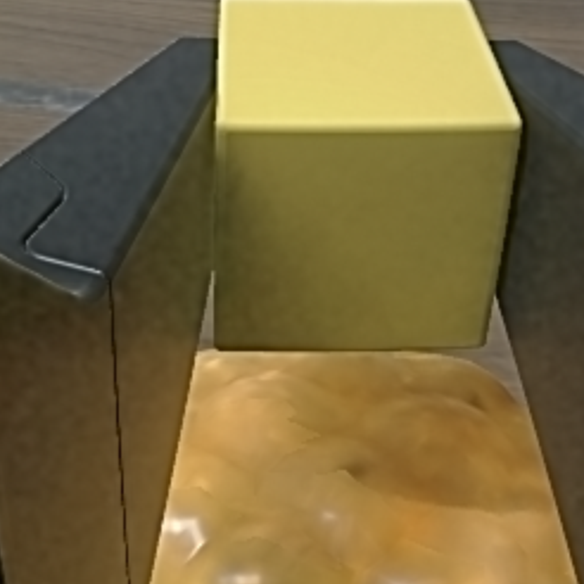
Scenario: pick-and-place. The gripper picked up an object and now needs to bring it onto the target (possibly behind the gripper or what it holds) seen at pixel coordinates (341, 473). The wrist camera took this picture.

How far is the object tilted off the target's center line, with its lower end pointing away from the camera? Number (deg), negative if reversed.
+1.3

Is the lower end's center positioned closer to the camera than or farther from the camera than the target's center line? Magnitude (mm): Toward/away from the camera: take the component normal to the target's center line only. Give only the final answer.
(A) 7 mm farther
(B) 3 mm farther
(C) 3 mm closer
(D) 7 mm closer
A

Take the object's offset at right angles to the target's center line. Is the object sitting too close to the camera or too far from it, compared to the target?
Too far

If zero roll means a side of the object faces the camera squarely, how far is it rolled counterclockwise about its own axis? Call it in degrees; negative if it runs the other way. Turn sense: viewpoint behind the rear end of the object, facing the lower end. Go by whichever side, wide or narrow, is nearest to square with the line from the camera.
+7.2

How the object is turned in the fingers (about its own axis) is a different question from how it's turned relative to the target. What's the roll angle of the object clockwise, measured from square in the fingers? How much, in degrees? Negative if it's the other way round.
-0.5

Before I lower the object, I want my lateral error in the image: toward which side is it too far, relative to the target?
The left.

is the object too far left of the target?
yes

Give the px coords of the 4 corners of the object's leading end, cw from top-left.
(218, 200), (445, 200), (486, 351), (213, 354)

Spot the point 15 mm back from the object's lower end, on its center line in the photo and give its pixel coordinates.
(351, 144)

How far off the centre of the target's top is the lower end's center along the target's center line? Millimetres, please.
22 mm

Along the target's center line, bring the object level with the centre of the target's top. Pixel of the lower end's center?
(330, 429)

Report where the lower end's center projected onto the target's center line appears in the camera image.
(354, 315)
